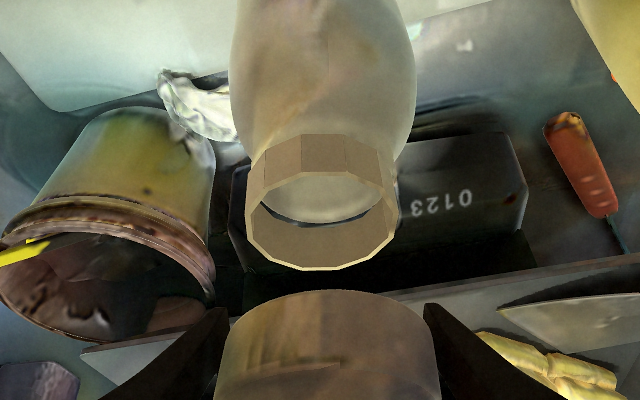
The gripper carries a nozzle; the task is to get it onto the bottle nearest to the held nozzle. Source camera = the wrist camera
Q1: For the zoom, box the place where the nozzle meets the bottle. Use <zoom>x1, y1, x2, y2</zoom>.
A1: <zoom>180, 40, 540, 400</zoom>
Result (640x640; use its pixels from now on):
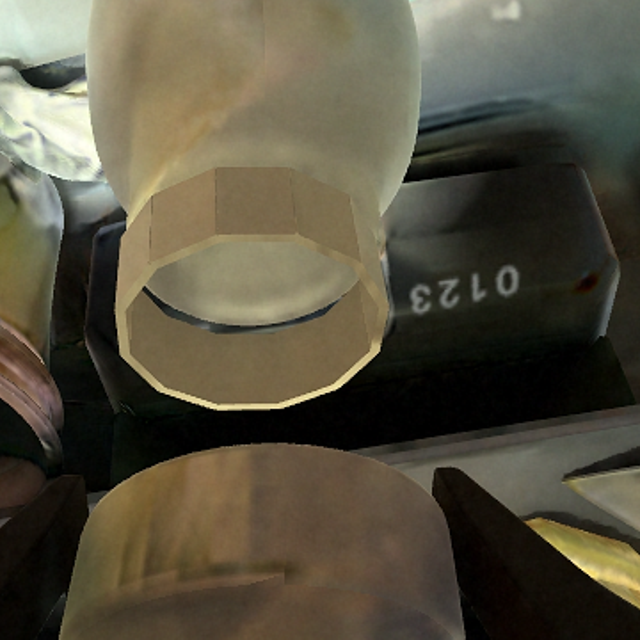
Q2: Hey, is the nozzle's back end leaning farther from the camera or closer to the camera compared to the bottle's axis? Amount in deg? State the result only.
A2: 5 degrees closer
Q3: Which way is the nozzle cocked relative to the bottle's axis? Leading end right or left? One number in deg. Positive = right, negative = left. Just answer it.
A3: +1
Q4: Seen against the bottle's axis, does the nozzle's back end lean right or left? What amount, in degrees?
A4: 1 degree left
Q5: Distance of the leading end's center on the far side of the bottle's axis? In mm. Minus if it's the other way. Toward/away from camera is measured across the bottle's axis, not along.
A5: +4
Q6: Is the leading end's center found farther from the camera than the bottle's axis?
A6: yes
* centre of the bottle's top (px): (251, 331)
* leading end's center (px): (263, 541)
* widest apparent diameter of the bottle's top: 273 px
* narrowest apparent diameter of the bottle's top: 177 px
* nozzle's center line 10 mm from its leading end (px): (266, 619)
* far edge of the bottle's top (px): (256, 410)
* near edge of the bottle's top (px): (245, 232)
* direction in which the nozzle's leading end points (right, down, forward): [-0.02, -0.66, 0.75]
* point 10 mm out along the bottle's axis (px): (254, 388)
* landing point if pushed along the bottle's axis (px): (252, 348)
